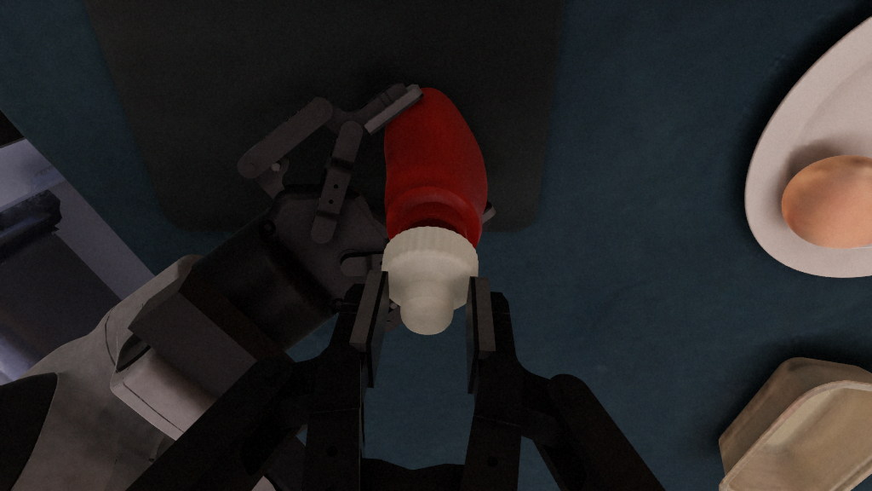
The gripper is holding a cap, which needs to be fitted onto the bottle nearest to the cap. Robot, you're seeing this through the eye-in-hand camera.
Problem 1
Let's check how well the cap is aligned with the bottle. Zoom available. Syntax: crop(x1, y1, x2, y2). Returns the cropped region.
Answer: crop(320, 170, 490, 340)
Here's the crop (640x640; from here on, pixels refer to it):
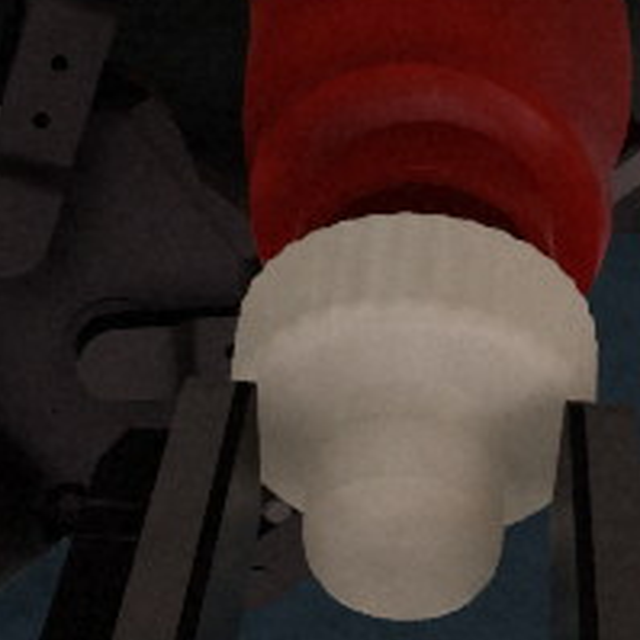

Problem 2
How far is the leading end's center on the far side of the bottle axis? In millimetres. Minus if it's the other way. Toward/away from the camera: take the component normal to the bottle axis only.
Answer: 2.1

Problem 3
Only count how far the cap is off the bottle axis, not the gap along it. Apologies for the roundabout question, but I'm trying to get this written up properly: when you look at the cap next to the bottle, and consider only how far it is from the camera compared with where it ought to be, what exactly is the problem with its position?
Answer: It's too far from the camera

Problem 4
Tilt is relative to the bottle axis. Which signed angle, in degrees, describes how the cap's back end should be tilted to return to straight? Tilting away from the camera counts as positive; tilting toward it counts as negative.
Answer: -13.7°

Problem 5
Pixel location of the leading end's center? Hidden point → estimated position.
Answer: [416, 341]

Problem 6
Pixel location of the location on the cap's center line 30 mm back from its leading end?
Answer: [400, 571]

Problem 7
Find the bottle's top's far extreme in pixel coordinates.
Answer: [413, 396]

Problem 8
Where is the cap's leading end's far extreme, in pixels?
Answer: [408, 453]

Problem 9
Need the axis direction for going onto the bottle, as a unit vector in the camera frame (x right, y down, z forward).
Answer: [0.03, -0.52, 0.85]

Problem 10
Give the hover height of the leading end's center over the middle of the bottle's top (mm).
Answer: 8.0 mm

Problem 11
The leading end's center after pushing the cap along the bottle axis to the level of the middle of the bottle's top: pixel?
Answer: [419, 302]

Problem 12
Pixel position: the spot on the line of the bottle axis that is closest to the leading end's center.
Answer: [418, 325]
